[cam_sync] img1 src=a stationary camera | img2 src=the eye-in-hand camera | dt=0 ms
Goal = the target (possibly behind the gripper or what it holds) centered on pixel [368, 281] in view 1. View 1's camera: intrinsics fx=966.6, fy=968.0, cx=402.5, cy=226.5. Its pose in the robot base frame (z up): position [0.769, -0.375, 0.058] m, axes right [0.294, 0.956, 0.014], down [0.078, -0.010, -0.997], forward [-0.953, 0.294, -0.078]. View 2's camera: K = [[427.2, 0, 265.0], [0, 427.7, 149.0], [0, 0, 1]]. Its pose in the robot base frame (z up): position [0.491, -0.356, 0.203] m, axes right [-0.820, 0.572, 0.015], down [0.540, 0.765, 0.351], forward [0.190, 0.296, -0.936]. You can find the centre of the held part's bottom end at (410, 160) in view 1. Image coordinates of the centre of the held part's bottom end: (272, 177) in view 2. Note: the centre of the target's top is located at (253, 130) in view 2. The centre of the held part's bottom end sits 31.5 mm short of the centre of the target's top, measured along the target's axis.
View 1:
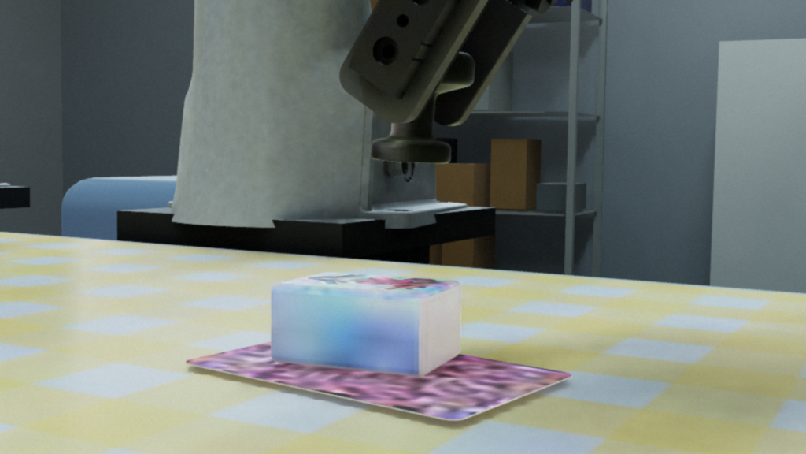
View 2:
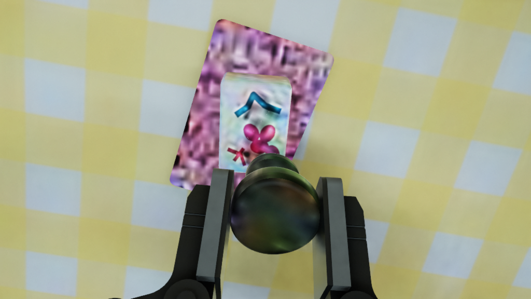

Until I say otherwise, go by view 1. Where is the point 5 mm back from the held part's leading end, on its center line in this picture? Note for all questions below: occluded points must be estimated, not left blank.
(411, 141)
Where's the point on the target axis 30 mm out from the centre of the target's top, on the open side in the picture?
(369, 166)
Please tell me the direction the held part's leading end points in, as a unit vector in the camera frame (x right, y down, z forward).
[-0.06, 0.99, 0.11]
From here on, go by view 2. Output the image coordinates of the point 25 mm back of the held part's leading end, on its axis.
(273, 212)
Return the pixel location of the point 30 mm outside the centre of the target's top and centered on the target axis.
(253, 154)
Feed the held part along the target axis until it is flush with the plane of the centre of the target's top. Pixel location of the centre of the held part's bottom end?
(270, 148)
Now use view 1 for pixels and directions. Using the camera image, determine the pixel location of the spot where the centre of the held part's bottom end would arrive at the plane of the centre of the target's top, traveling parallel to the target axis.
(408, 279)
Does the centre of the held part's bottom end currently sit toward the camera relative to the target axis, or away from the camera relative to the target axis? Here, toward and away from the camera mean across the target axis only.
away
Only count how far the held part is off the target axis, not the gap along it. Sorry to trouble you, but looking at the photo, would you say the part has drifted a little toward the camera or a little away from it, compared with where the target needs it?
away
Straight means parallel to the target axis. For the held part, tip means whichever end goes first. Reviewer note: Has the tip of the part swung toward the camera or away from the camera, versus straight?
The tip has swung 1.8° away from the camera.
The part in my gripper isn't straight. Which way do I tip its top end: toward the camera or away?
Away from the camera.
